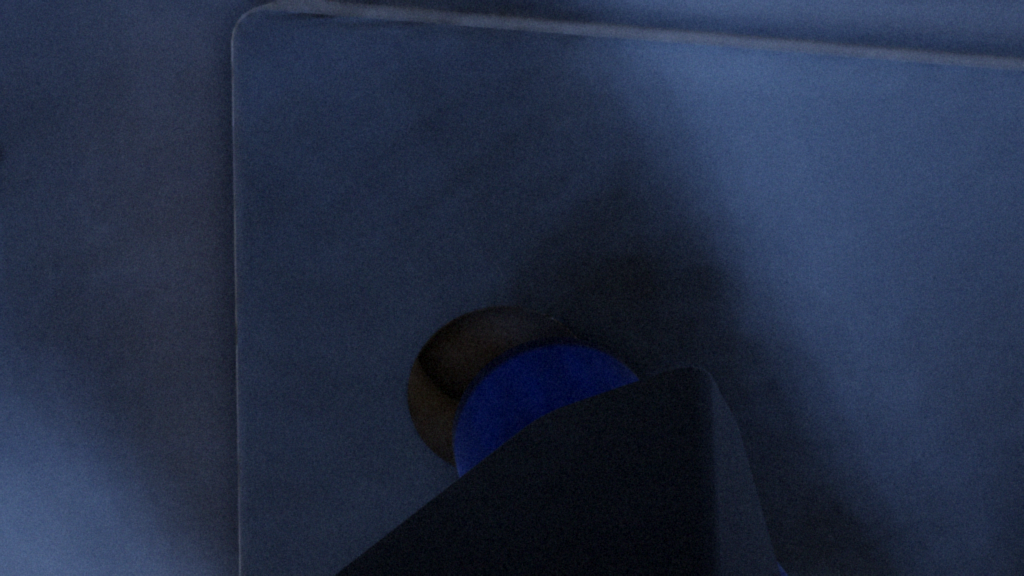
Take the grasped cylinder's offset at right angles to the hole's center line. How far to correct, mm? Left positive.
4 mm
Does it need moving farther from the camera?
Yes.
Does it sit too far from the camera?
No.
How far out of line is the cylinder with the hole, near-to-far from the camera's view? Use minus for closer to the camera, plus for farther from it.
-1 mm
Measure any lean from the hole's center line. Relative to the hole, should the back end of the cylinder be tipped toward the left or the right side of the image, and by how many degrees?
Toward the left side, 7 degrees
